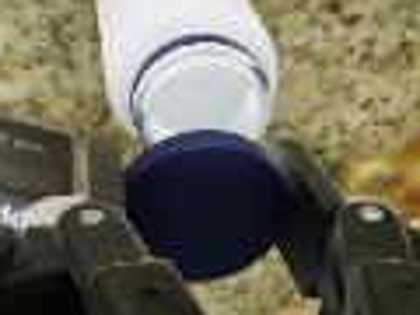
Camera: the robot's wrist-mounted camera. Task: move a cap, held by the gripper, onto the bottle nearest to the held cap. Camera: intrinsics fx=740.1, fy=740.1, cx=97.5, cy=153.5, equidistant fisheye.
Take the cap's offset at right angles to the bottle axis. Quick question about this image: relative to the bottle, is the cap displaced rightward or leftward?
It's displaced leftward.

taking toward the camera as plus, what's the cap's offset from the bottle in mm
+2 mm

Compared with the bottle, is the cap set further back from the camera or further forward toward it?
Further forward

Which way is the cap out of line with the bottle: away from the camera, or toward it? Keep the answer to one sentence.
It is out of line toward the camera.
